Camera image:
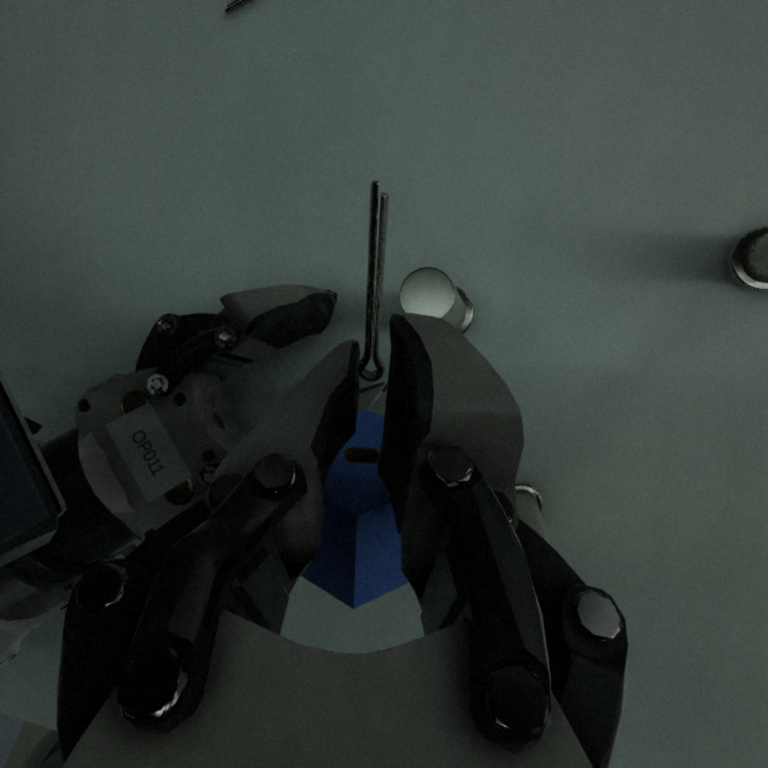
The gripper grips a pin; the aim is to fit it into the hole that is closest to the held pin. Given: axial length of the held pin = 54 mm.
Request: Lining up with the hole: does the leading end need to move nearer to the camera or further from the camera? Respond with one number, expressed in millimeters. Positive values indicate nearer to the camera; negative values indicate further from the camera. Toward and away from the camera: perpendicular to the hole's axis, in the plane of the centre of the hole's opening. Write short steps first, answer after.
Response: Leading end at [370, 380], hole at [362, 455]
Gap along the axis ≈ 31.9 mm
Pushed straight in, it lands at [366, 461]
Its miss has a component of 6.2 px nearer to the camera
Scale that way ≈ 2.09 px/mm
Offset = 6.2 / 2.09 = 3.0 mm
So: -3.0

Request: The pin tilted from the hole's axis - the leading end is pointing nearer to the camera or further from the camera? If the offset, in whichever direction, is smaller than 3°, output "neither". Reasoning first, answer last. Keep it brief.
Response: If it were straight, the pin would be seen about 57° from end-on
It's seen about 53° from end-on
Its back end leans 57 - 53 = 4° nearer to the camera, so its leading end points further from the camera
So: Further

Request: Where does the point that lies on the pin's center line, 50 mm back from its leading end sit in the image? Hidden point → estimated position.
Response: [379, 200]

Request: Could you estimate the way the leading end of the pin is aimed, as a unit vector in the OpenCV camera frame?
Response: [-0.06, 0.79, 0.60]

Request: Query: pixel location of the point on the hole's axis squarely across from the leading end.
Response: [365, 374]

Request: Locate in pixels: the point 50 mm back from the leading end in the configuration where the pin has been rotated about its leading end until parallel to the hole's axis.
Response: [379, 196]

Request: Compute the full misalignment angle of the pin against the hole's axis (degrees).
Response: 4°
